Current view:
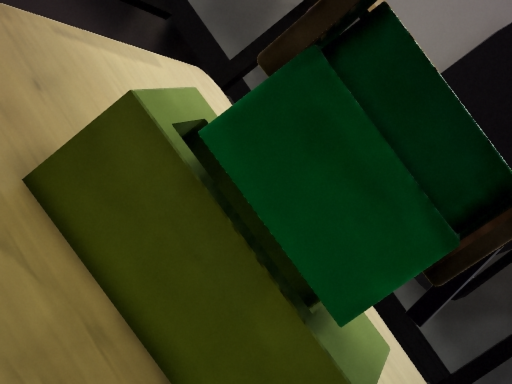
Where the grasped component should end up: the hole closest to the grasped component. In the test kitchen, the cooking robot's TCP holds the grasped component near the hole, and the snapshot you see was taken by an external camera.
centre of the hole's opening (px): (256, 211)
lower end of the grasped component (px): (278, 222)
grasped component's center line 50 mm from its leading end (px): (428, 112)
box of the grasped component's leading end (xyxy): [196, 127, 352, 328]
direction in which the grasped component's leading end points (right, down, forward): [-0.78, 0.58, 0.21]
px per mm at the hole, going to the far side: 0.9

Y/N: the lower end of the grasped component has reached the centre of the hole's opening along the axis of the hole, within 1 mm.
no
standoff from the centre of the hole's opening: 7.4 mm

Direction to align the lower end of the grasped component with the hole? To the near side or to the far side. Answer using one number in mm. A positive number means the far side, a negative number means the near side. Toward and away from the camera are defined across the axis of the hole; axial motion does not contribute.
16.2

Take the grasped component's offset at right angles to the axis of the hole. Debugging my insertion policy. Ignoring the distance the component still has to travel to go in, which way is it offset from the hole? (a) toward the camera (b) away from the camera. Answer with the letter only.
a

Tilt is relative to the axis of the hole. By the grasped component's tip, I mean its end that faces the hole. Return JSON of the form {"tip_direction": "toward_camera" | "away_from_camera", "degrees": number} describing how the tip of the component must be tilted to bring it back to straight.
{"tip_direction": "away_from_camera", "degrees": 2}

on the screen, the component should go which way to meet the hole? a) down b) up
b

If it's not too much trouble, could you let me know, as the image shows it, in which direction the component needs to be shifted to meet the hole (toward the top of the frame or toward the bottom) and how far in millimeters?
Toward the top of the frame, 6.1 mm

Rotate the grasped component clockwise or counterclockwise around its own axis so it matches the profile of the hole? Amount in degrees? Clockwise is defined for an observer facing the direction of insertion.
clockwise, 1°

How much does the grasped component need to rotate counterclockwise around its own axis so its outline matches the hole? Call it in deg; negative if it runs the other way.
-1
